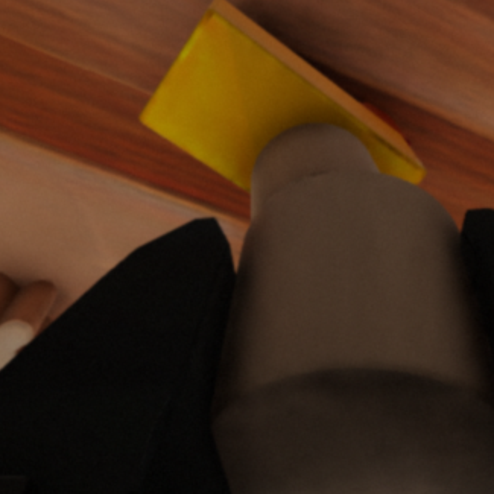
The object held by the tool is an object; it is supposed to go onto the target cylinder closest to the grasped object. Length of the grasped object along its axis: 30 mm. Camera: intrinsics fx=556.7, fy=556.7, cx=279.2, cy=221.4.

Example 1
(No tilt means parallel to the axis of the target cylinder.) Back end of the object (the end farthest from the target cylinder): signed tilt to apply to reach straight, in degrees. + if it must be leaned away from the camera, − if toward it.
-6°
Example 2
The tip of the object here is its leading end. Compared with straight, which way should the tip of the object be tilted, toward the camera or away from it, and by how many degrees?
Away from the camera, 6°
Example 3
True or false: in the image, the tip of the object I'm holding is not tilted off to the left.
True
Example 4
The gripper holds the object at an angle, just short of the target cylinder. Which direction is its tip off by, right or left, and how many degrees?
Right, 9 degrees
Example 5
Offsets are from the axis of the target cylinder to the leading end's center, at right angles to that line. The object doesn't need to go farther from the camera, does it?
Yes, it does.
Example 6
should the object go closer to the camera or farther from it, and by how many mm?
farther from the camera, 10 mm
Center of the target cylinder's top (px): [328, 244]
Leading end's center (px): [350, 263]
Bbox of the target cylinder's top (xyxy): [250, 171, 406, 309]
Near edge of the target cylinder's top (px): [309, 174]
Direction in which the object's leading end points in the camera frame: [0.08, -0.57, 0.82]
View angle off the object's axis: 39°
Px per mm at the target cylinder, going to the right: 5.5
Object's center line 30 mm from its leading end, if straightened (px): [405, 444]
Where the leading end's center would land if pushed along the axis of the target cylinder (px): [328, 190]
